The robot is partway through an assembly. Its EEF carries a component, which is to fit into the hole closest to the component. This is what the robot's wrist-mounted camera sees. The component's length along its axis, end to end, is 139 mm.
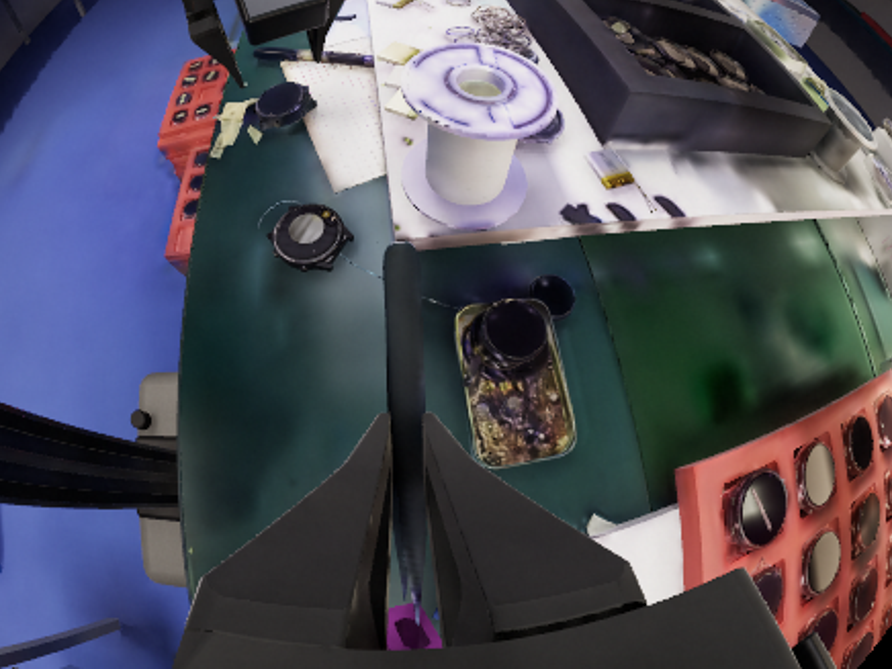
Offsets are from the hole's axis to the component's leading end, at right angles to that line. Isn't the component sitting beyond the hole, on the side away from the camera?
Yes
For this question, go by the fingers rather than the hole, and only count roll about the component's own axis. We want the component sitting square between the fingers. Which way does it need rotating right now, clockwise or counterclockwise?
It needs rotating clockwise, by 21°.
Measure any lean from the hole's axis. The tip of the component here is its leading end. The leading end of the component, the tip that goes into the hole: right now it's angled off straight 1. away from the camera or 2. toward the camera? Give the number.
1
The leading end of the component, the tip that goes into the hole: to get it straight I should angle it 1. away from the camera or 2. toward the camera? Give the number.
2
